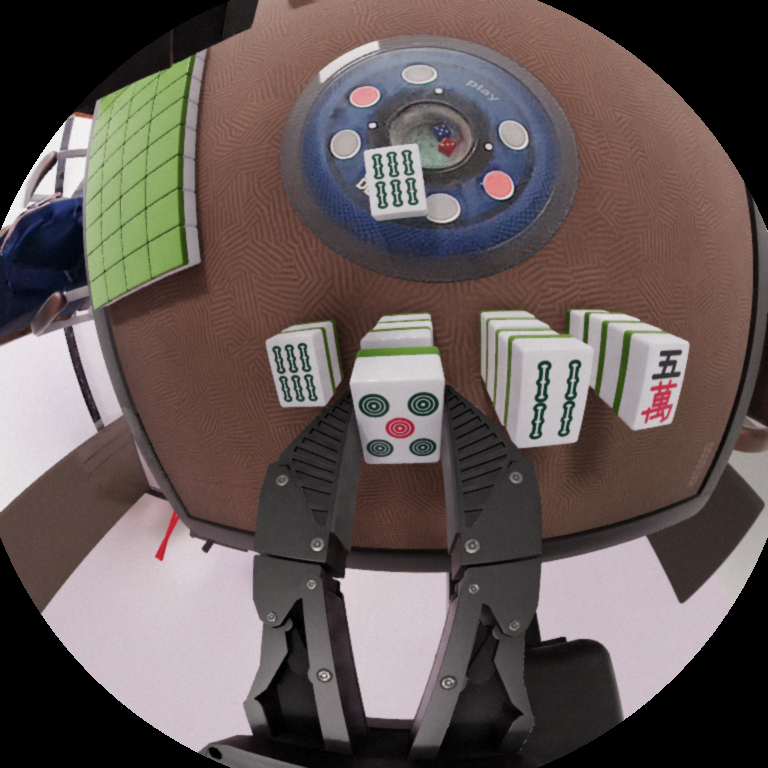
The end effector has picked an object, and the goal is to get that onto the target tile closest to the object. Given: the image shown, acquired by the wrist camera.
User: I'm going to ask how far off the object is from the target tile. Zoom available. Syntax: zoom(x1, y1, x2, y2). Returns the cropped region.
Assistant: zoom(270, 290, 460, 480)
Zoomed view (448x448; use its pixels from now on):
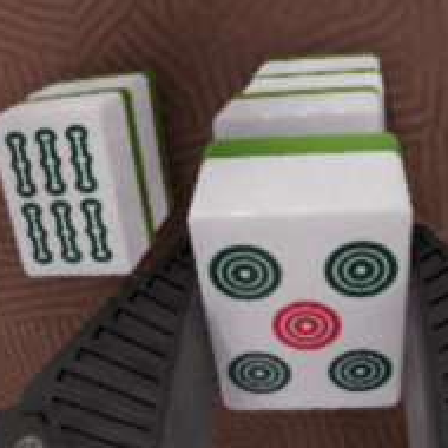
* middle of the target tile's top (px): (303, 223)
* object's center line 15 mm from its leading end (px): (307, 288)
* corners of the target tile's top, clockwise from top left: (209, 117), (381, 106), (389, 319), (236, 322)
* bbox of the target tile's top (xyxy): [209, 106, 389, 322]
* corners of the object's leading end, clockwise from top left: (205, 137), (397, 128), (391, 323), (235, 327)
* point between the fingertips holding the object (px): (308, 277)
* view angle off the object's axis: 38°
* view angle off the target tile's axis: 23°
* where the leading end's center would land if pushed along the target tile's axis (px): (311, 222)
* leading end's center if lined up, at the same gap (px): (299, 240)
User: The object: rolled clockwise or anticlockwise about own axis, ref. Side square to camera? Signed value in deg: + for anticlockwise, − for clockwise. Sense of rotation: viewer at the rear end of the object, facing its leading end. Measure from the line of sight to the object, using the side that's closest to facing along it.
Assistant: 4
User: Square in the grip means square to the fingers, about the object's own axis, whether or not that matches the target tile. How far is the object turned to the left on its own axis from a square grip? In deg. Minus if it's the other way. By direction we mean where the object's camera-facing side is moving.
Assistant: 0
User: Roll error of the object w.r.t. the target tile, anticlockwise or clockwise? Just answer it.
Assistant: clockwise
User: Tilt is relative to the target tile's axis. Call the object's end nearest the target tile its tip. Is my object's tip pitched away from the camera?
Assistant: No.
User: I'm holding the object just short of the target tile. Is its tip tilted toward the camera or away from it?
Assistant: Toward the camera.
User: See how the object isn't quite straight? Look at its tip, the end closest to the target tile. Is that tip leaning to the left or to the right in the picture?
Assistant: Left
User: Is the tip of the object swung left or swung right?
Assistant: It's swung left.
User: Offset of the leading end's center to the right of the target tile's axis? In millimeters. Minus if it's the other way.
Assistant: 1.6
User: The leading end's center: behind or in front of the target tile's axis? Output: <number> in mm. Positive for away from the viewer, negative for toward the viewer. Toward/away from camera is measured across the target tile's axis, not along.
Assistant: -0.5
